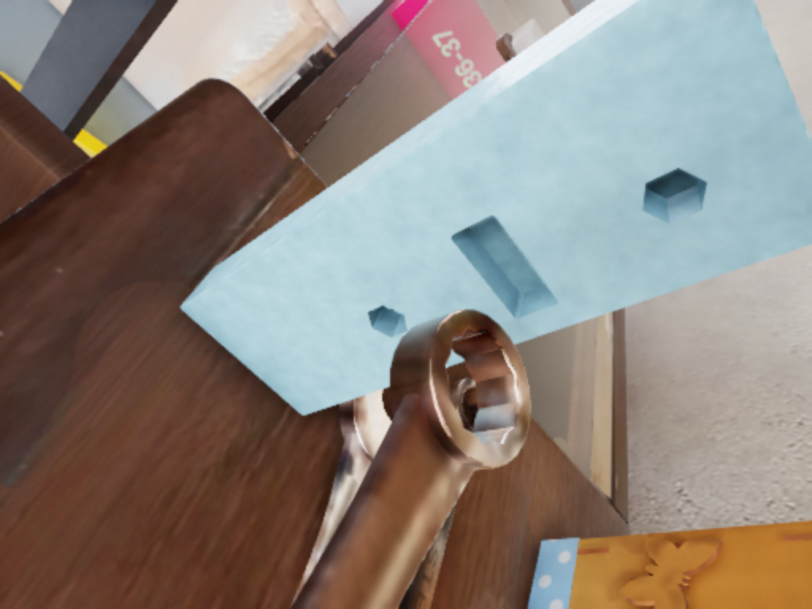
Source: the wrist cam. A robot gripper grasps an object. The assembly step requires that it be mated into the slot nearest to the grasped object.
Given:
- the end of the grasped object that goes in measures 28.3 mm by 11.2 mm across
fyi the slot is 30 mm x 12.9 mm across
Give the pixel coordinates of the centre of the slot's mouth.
(505, 270)
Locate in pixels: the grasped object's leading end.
(489, 342)
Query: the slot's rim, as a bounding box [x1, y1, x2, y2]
[449, 214, 559, 319]
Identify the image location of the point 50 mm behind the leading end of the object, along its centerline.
(376, 550)
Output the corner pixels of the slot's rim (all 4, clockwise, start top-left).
(449, 236), (493, 214), (559, 303), (515, 319)
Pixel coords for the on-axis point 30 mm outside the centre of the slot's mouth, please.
(483, 357)
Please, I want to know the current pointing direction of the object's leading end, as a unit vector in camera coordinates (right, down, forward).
[0.44, -0.57, 0.70]
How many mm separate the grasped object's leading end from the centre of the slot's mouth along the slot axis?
27 mm
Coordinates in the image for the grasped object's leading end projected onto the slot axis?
(486, 346)
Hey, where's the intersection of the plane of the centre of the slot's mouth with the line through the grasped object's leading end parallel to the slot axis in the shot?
(507, 265)
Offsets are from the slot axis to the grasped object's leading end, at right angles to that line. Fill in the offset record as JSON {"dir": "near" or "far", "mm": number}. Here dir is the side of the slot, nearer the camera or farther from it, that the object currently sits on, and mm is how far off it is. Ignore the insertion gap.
{"dir": "near", "mm": 2}
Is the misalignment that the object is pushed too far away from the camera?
No
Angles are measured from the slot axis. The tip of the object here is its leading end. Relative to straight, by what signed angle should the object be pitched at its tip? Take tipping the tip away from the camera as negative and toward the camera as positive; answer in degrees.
+2°
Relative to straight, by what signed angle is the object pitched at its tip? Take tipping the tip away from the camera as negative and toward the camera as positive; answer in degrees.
-2°
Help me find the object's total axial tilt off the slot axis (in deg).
10°
